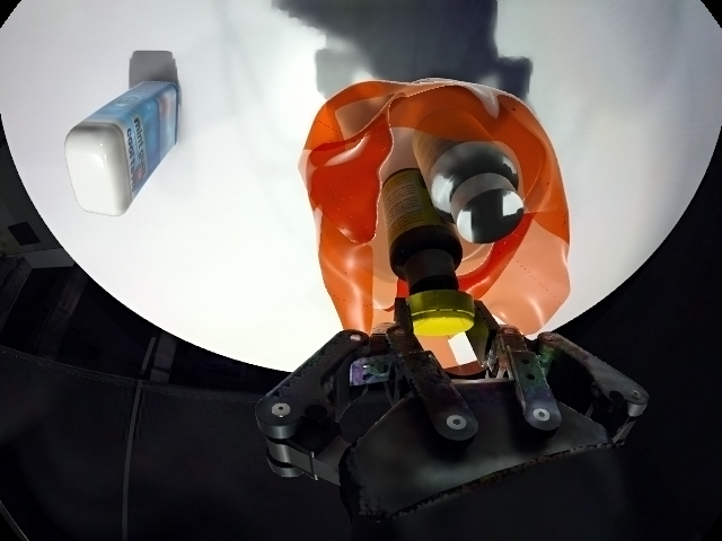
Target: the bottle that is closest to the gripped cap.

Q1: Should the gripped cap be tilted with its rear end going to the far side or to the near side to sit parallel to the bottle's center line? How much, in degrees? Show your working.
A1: If it were straight, the gripped cap would be seen about 58° from end-on
It's seen about 71° from end-on
Its rear end leans 71 - 58 = 13° to the far side, so its leading end points to the near side
Answer: near side, 13 degrees
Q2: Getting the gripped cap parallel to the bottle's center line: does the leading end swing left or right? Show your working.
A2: Leading end at (438, 302)
10 mm back along its center line: (439, 319)
If it were straight, that would be at (441, 317)
The difference has a component of 2.8 px left
At about 1.81 px/mm, that's 2.8 / 1.81 = 1.5 mm
Its rear end leans asin(1.5 / 10) = 9° that way, so its leading end points right
Answer: left
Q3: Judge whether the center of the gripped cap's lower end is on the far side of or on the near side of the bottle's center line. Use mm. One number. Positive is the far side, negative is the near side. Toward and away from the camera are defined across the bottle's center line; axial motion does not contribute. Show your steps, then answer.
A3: Leading end at (438, 302), bottle at (434, 291)
Gap along the axis ≈ 13.5 mm
Pushed straight on, it lands at (434, 283)
Its miss has a component of 7.4 px to the near side
Scale that way ≈ 0.95 px/mm
Offset = 7.4 / 0.95 = 7.8 mm
Answer: -7.8
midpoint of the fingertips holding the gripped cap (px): (436, 314)
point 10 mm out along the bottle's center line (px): (437, 304)
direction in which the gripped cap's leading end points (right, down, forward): [0.05, -0.90, 0.43]
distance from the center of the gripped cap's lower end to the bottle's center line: 7.8 mm
